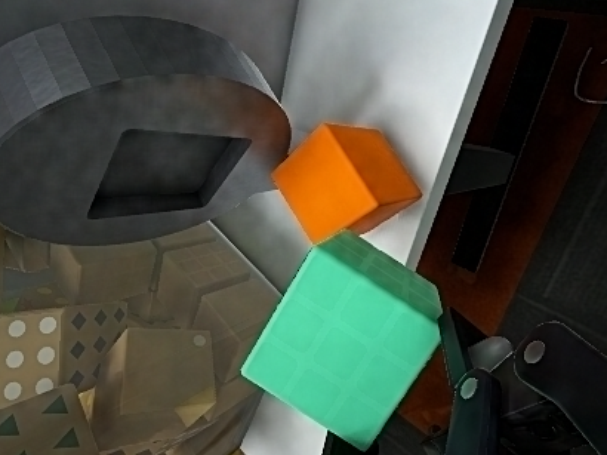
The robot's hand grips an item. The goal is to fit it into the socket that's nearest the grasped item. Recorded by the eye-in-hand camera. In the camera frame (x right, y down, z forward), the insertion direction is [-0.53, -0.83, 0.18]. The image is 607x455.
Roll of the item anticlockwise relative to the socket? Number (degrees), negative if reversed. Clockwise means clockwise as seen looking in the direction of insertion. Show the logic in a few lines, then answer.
Across its leading end, its midline runs from (267, 341) to (331, 233)
Matched to the socket, that would run from (278, 329) to (323, 240)
So it's rolled about 20° clockwise
Final answer: -20
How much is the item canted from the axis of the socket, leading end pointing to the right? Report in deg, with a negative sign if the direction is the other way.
-27
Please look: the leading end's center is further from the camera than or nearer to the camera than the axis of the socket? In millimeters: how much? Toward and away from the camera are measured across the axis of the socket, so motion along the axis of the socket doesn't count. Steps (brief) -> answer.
Leading end at (298, 288), socket at (174, 177)
Gap along the axis ≈ 82.3 mm
Pushed straight in, it lands at (217, 144)
Its miss has a component of 17.0 px nearer to the camera
Scale that way ≈ 1.18 px/mm
Offset = 17.0 / 1.18 = 14.4 mm
Final answer: 14.4 mm nearer
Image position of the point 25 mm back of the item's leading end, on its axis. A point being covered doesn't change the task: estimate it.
(346, 318)
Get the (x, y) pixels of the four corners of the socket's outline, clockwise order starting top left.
(124, 127), (254, 139), (204, 207), (84, 220)
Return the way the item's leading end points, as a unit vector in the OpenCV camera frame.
[-0.85, -0.53, 0.03]
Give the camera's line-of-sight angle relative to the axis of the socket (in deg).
58
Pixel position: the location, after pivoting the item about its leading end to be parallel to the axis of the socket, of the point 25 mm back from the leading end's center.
(326, 338)
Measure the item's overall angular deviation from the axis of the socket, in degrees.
27
